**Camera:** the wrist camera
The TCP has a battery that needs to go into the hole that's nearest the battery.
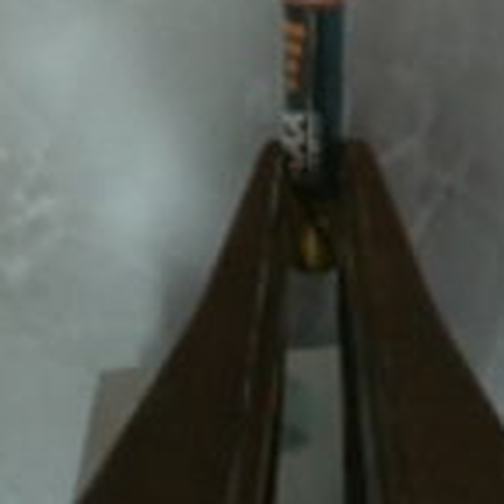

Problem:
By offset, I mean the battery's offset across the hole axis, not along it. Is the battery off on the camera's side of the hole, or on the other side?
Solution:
the other side
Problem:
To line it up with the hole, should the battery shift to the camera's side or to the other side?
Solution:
the camera's side
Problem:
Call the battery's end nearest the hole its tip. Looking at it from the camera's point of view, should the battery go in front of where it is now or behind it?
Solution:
front
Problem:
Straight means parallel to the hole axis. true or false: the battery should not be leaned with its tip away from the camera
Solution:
false
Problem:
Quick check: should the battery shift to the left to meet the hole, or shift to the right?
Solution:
It should shift to the left.
